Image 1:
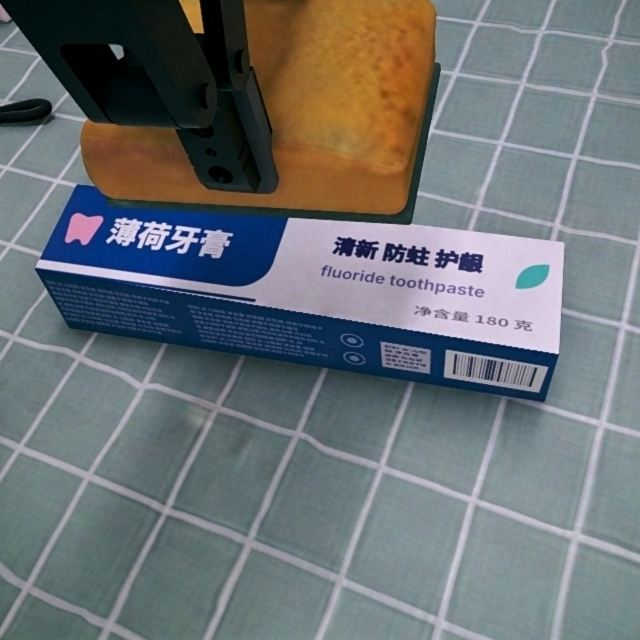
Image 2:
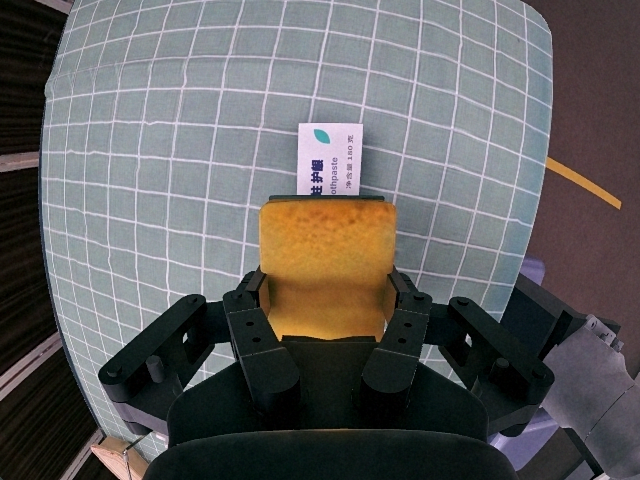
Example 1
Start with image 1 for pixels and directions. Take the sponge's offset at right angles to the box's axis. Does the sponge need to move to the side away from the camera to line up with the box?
Yes
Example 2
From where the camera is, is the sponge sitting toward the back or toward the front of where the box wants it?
front
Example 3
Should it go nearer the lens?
No
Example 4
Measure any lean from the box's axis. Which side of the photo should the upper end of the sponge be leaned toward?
The right.
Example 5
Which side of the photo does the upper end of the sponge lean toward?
The left.
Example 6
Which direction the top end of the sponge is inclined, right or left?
It is inclined to the left.
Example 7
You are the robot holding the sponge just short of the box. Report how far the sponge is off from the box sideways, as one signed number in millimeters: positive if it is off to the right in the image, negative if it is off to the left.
+9.2 mm
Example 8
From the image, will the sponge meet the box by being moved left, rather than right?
Yes
